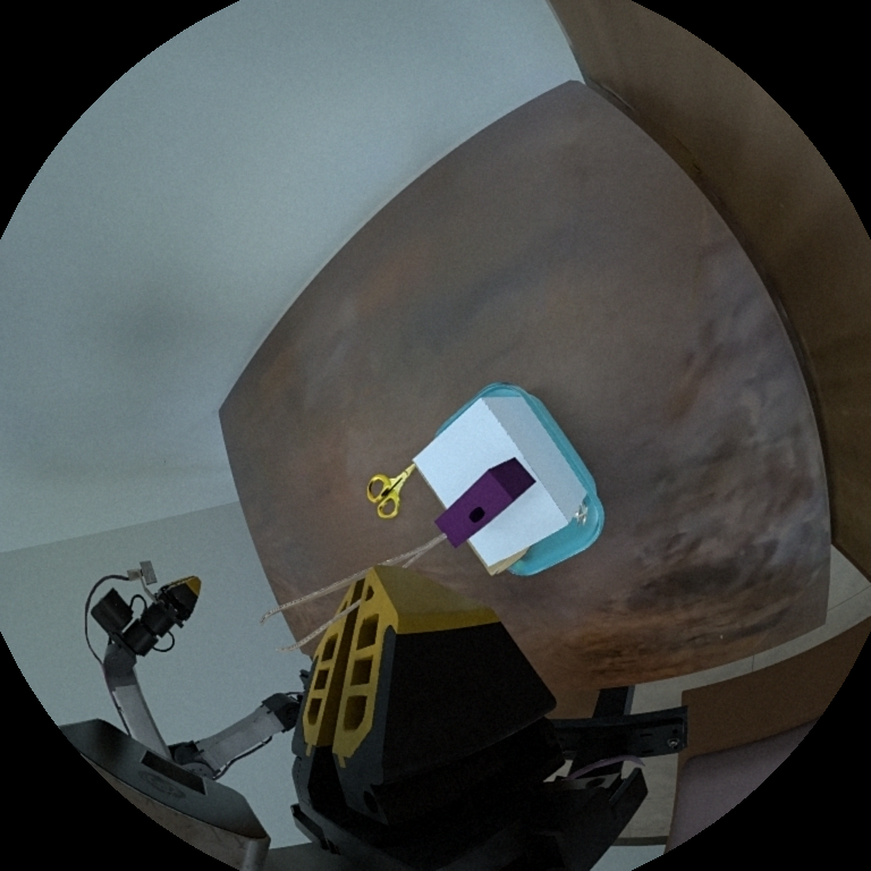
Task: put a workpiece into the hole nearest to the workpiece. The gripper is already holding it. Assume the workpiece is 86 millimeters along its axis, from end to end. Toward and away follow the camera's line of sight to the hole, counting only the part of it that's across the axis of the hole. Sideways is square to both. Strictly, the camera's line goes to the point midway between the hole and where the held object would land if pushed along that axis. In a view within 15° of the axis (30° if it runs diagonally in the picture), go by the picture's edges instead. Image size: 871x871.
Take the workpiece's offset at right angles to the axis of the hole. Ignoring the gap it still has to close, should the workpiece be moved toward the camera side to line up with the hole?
Yes
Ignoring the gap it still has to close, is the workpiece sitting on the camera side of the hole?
No
